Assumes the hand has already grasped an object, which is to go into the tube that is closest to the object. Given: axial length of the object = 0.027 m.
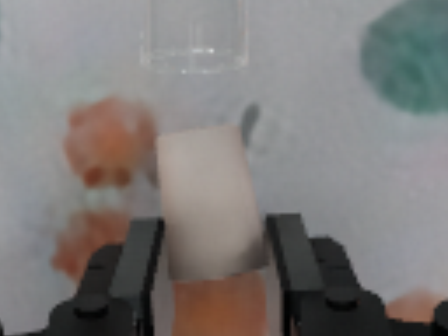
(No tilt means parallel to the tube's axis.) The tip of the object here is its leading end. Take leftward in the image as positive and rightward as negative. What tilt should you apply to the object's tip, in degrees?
-8.2°
